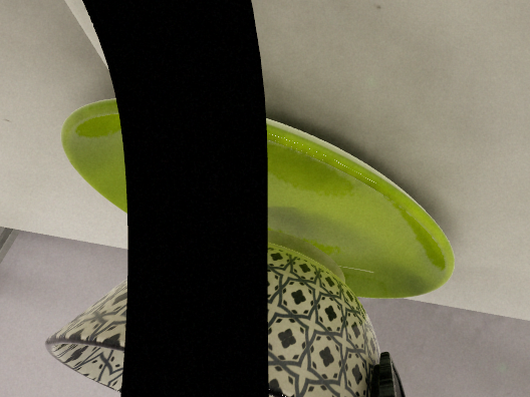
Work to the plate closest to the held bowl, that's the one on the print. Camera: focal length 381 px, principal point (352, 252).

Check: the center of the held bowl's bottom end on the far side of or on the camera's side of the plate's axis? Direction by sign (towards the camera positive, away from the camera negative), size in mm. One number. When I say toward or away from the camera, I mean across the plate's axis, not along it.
-6.3
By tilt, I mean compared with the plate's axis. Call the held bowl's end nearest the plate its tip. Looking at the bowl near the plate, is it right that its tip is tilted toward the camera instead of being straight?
No
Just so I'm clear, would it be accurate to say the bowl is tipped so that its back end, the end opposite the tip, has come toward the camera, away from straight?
Yes
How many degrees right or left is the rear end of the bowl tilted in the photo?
4° left.
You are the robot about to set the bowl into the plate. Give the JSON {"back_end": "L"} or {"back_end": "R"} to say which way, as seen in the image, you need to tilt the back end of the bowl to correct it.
{"back_end": "R"}
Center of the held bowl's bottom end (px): (286, 267)
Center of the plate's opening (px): (268, 238)
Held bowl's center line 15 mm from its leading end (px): (274, 297)
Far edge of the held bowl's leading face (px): (275, 291)
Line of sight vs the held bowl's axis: 62°
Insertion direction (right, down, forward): [0.25, -0.91, 0.33]
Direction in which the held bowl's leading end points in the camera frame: [0.24, -0.80, 0.55]
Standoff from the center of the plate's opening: 8.0 mm
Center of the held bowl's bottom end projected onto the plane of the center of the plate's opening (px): (291, 251)
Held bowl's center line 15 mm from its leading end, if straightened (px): (275, 300)
